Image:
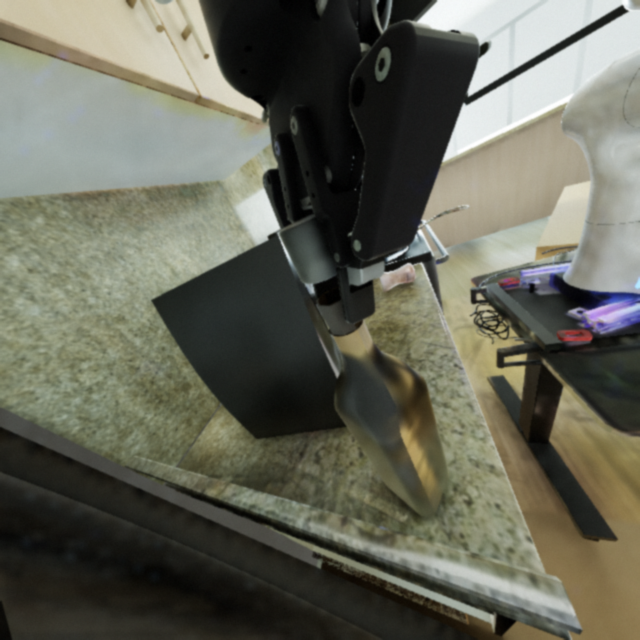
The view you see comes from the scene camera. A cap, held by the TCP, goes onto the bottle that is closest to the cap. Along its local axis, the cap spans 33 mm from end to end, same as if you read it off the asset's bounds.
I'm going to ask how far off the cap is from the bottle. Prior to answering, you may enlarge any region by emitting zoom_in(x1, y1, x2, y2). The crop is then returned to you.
zoom_in(270, 190, 410, 330)
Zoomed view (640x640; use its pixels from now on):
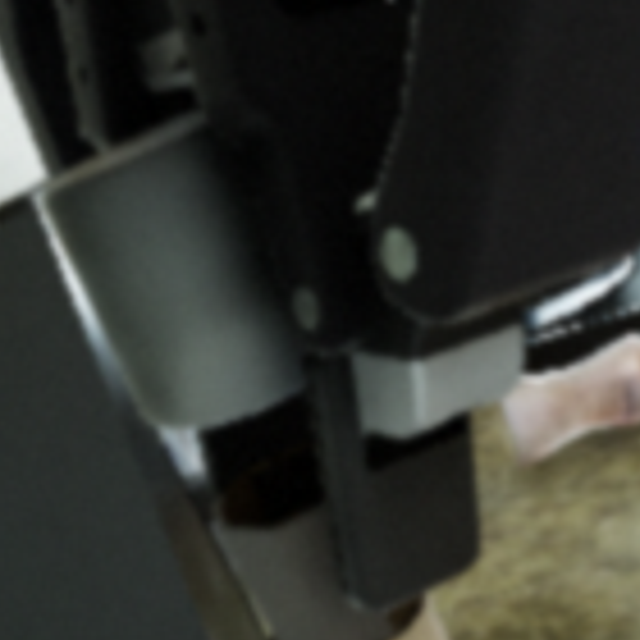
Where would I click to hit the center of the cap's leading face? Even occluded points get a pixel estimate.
[244, 378]
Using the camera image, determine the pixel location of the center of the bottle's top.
[285, 485]
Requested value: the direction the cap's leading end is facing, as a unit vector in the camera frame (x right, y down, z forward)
[0.37, 0.78, 0.51]
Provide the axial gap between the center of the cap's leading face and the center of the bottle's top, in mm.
17 mm
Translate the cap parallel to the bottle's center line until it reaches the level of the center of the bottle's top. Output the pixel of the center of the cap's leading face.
[290, 479]
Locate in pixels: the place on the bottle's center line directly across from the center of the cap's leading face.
[238, 384]
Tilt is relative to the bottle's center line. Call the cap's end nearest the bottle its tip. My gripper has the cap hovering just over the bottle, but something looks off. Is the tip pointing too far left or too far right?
Too far left.
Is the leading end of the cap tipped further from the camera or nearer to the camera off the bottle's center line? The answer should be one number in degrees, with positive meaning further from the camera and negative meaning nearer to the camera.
2.6
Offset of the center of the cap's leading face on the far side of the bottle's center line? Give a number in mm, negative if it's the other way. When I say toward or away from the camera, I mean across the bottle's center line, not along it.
1
